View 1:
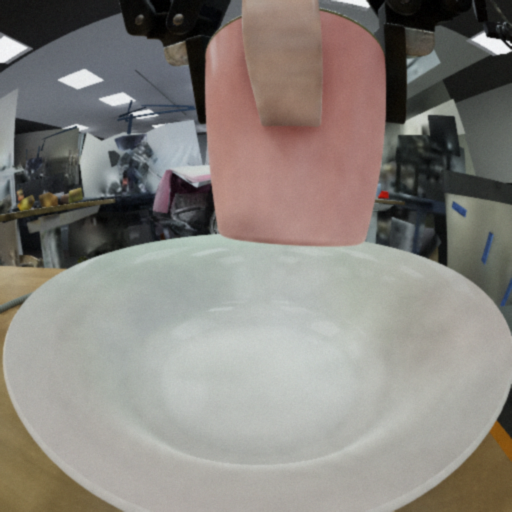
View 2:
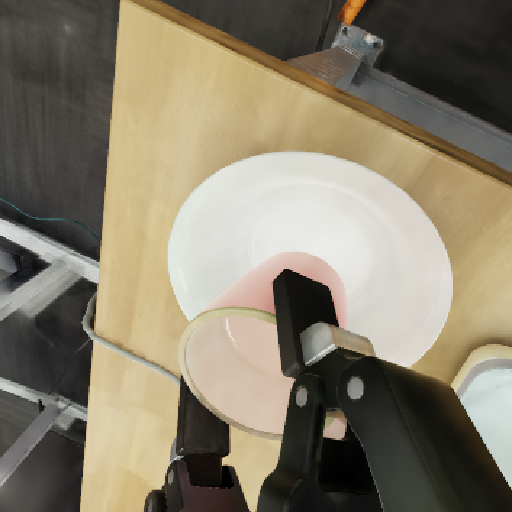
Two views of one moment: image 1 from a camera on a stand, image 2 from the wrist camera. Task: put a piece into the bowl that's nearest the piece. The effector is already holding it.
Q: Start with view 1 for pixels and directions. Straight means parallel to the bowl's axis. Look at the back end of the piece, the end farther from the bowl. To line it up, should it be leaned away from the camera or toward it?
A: Toward it
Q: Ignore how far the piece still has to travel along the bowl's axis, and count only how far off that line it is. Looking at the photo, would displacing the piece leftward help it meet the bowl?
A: Yes
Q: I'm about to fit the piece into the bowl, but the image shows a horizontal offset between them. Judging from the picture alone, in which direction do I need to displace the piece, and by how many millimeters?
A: Left, 11.3 mm.
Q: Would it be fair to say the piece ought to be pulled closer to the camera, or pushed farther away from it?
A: pulled
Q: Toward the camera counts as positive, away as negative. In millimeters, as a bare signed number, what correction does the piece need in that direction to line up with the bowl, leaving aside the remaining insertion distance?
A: 1.5
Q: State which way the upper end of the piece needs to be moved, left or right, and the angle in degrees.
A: Left, 2 degrees
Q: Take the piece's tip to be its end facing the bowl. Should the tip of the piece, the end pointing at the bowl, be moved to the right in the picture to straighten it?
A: Yes
